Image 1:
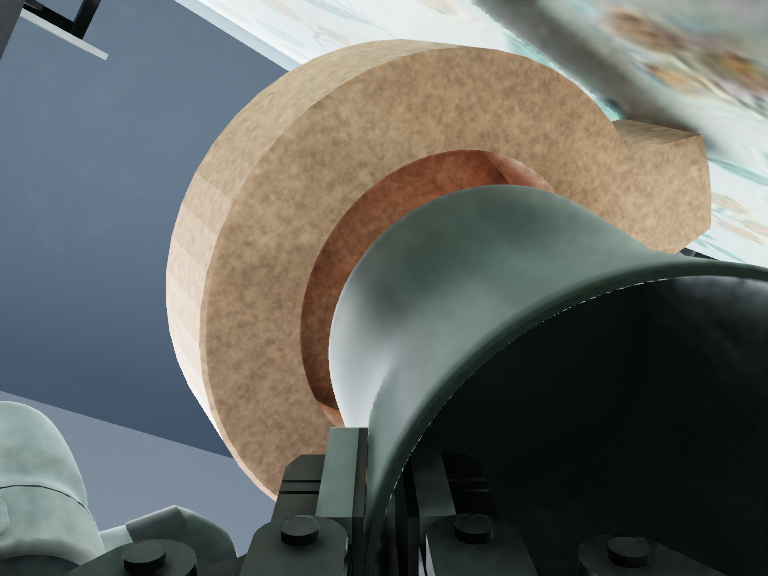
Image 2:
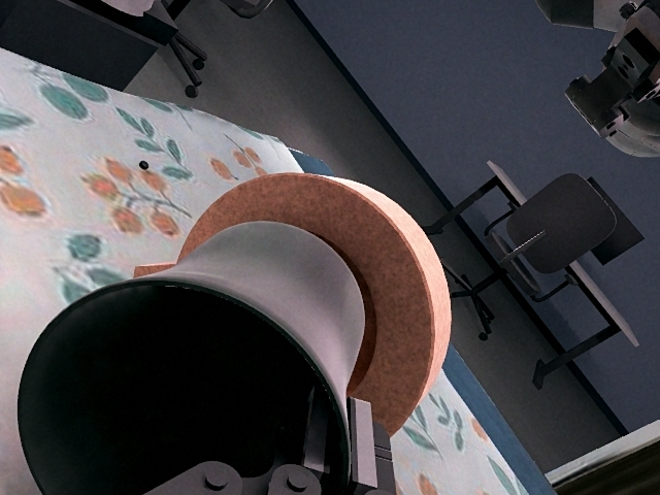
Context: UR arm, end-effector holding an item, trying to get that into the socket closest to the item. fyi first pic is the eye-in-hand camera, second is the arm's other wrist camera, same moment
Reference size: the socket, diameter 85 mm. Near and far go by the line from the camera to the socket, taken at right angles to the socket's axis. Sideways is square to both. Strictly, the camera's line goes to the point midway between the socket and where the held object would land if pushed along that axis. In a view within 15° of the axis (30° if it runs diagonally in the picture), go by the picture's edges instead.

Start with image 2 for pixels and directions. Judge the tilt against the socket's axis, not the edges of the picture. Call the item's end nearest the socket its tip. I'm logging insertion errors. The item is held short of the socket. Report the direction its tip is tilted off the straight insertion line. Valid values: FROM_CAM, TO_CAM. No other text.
FROM_CAM
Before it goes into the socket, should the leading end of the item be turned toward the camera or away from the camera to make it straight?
toward
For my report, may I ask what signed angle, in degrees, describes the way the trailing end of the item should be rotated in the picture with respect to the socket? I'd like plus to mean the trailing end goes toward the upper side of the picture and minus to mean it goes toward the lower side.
+15°
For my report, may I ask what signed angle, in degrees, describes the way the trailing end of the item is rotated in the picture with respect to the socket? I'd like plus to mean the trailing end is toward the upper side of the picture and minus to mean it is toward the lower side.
-15°
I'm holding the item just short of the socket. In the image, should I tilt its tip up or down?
Down
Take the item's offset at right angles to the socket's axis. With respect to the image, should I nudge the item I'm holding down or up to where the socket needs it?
down
